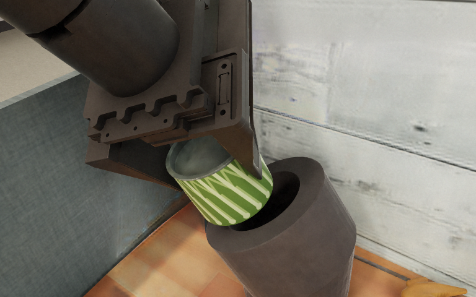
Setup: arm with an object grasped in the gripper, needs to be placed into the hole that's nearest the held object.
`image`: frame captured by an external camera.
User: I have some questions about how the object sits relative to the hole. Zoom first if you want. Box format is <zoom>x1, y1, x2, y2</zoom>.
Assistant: <zoom>190, 80, 390, 280</zoom>
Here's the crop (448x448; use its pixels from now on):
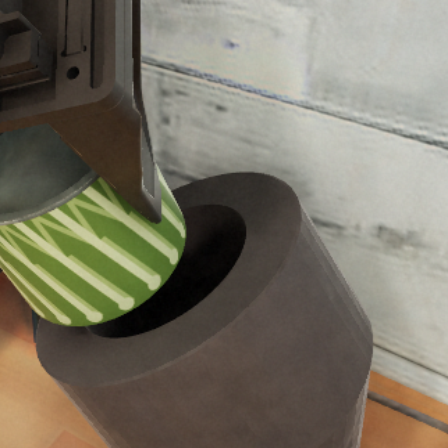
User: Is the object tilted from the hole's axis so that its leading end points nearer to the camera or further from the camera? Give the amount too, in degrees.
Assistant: 16° further
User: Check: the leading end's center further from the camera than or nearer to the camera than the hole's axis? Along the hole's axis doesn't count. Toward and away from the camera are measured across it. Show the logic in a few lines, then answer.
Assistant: Leading end at (102, 252), hole at (160, 266)
Gap along the axis ≈ 14.0 mm
Pushed straight in, it lands at (122, 279)
Its miss has a component of 11.8 px further from the camera
Scale that way ≈ 1.29 px/mm
Offset = 11.8 / 1.29 = 9.1 mm
Final answer: Further
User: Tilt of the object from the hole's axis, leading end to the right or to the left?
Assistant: Left
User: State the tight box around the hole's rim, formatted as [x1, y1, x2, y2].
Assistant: [80, 204, 245, 338]
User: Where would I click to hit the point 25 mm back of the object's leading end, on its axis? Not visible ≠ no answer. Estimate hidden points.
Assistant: (74, 207)
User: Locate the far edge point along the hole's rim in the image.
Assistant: (134, 234)
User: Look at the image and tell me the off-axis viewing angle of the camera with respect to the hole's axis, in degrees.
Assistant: 61
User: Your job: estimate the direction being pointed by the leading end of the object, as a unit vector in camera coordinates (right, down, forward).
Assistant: [0.40, 0.70, 0.59]
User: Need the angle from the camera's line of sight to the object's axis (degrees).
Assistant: 48
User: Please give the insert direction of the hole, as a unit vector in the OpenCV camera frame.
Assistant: [0.53, 0.78, 0.34]
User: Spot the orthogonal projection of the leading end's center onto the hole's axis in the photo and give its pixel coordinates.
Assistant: (140, 238)
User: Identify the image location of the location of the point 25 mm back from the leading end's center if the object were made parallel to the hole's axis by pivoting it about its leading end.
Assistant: (65, 201)
